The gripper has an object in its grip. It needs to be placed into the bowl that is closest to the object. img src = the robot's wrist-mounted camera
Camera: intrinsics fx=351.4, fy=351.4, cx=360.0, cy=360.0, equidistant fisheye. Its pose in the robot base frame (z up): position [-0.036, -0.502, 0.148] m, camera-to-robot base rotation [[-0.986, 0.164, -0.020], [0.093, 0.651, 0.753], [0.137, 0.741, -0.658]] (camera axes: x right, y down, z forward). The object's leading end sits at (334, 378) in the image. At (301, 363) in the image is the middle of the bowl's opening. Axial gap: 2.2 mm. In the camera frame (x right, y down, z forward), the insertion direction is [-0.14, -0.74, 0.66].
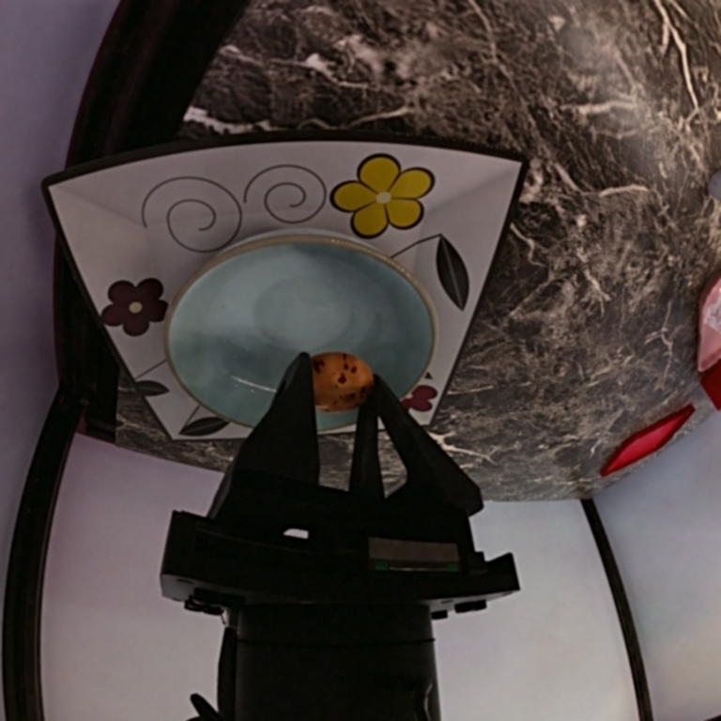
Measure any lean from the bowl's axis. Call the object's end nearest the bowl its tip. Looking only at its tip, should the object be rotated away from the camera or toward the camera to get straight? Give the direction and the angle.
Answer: Toward the camera, 5°

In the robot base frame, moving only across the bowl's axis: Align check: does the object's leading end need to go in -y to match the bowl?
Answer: yes

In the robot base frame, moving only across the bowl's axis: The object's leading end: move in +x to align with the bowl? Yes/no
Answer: yes

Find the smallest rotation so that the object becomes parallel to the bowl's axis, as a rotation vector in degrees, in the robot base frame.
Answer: [-6, -5, 0]

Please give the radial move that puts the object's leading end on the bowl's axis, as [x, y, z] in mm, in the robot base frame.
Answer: [12.8, -11.3, 0.0]

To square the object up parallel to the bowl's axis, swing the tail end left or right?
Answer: right

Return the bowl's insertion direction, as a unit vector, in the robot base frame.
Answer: [0.00, 0.00, -1.00]

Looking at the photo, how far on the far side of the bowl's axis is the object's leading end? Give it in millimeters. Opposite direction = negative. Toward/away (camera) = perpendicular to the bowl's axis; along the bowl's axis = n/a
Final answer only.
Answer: 9.5

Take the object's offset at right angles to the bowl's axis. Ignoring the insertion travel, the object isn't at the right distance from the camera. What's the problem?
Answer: It's too far from the camera.

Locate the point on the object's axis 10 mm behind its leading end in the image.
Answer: (333, 395)

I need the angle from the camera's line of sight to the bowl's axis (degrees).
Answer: 48

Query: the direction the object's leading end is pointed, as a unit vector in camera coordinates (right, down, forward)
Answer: [-0.04, -0.68, 0.73]

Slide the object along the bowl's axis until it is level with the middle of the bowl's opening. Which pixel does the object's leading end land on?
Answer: (333, 375)
